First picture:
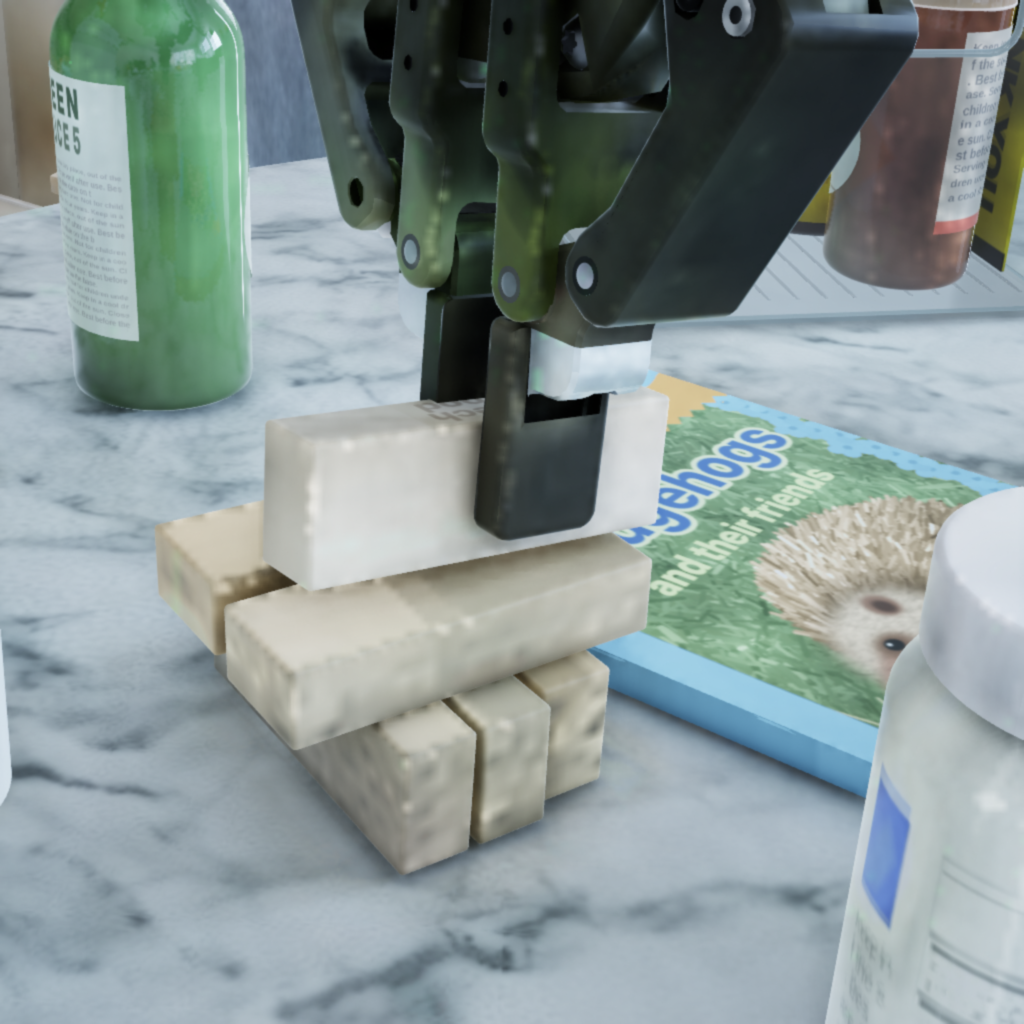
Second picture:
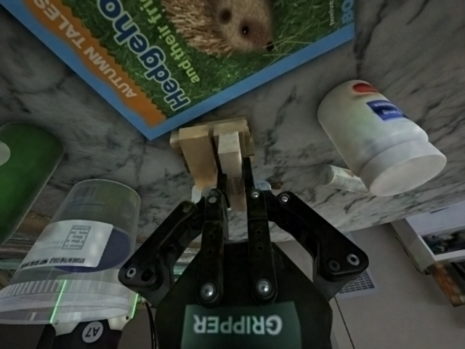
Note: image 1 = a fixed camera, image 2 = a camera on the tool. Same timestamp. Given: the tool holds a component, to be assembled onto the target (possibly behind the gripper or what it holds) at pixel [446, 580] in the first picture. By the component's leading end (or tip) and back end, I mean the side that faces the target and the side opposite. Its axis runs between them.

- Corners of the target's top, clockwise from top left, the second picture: (212, 135), (244, 130), (248, 185), (226, 188)
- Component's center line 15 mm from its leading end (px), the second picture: (234, 177)
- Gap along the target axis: 6.7 mm
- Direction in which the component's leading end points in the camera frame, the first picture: [-0.08, 0.94, 0.34]
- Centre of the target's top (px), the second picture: (233, 164)
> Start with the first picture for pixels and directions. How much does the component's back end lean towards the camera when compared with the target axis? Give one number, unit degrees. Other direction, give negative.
-8
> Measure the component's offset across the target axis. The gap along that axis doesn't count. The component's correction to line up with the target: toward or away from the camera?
Toward
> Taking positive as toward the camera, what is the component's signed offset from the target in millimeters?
-2.2 mm
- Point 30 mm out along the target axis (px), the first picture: (451, 426)
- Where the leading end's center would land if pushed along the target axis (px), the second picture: (233, 161)
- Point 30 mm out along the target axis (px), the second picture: (237, 189)
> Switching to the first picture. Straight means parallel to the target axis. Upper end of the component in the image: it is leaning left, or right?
right
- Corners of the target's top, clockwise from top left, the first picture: (218, 604), (573, 501), (657, 558), (291, 676)
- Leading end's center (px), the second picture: (234, 166)
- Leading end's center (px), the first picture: (469, 542)
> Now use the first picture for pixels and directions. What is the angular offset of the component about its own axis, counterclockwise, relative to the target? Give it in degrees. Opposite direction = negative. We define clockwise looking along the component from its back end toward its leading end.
1
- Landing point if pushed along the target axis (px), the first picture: (468, 574)
